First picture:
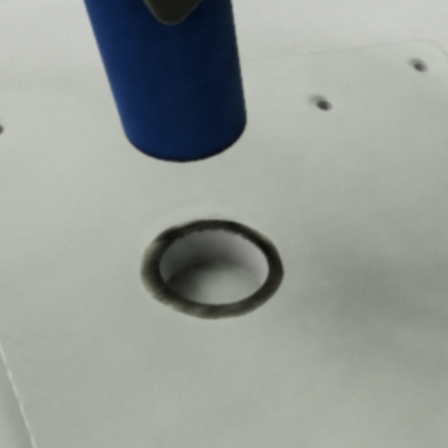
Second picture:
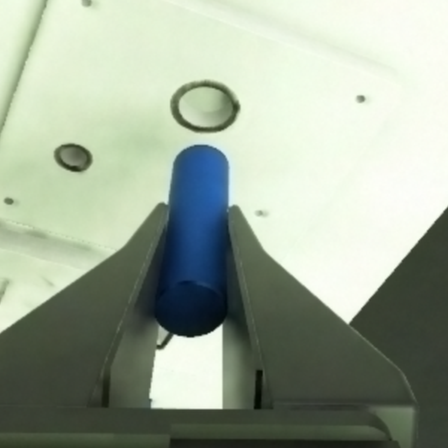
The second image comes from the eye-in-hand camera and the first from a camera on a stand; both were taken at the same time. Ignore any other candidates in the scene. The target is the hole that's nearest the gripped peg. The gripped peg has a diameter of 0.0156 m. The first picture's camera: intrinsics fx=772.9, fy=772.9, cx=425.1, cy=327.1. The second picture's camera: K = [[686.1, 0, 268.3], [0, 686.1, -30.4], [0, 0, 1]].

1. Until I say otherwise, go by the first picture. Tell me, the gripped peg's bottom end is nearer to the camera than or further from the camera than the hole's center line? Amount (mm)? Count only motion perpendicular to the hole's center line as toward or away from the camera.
2.8 mm nearer

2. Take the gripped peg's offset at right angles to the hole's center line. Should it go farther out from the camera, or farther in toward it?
Farther out from the camera, 2.8 mm.

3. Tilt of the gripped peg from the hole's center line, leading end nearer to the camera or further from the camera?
further
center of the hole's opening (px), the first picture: (215, 264)
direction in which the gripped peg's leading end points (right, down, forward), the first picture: [-0.09, 0.55, 0.83]
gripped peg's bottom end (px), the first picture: (186, 122)
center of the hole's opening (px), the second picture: (205, 108)

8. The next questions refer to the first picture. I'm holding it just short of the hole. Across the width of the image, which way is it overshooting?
To the left.

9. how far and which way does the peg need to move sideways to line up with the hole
3.9 mm right
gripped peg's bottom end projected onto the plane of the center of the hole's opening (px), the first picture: (190, 277)
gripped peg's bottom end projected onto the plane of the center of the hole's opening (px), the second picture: (207, 96)
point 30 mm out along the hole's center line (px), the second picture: (199, 180)
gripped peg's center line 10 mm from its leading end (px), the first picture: (172, 58)
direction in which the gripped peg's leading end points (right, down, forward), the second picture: [-0.05, -0.35, 0.94]
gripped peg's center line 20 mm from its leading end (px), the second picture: (197, 216)

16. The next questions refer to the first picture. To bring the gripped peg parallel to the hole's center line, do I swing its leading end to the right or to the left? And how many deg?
8 deg left

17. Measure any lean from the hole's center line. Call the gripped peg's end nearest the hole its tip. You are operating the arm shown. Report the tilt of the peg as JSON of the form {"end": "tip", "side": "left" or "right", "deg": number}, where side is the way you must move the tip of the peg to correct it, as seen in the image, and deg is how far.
{"end": "tip", "side": "left", "deg": 8}
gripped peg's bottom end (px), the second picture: (201, 167)

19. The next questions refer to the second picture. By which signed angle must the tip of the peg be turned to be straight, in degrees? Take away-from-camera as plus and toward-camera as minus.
-10°

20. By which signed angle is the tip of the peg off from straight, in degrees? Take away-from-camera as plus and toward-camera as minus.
+10°

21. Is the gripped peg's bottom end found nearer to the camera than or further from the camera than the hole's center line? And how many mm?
4.8 mm nearer

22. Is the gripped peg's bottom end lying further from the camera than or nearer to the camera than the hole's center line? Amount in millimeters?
4.8 mm nearer
